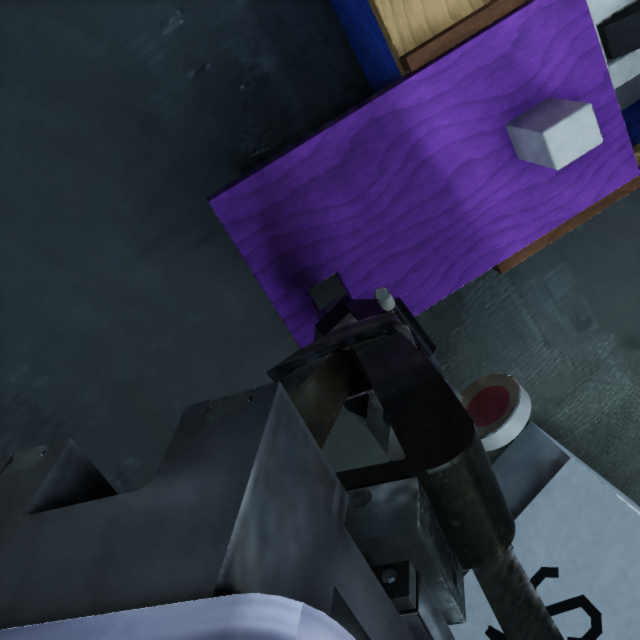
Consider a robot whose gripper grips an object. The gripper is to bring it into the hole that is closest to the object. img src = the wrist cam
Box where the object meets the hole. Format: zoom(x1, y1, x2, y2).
zoom(270, 240, 410, 380)
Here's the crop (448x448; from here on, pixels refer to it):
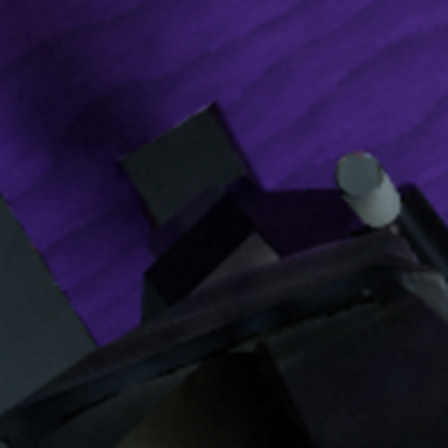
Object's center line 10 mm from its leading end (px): [227, 265]

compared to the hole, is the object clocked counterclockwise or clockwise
counterclockwise
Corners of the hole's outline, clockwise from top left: [119, 162], [215, 103], [264, 191], [171, 249]
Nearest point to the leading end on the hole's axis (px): [198, 183]
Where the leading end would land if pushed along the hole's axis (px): [194, 225]
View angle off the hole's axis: 25°
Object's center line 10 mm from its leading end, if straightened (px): [226, 265]

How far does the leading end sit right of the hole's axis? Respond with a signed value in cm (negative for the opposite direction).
0.0

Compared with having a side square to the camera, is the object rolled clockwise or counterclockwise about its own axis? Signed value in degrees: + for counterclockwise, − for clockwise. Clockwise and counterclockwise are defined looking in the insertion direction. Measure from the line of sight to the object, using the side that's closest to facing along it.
5
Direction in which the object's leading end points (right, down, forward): [-0.27, -0.35, 0.90]
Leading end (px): [199, 231]
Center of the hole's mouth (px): [193, 177]

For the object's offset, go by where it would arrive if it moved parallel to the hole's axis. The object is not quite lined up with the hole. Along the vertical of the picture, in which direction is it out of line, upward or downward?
Downward

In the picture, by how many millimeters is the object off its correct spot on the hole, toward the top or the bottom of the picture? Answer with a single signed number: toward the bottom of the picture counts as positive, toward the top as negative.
+5 mm
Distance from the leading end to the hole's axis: 0.5 cm
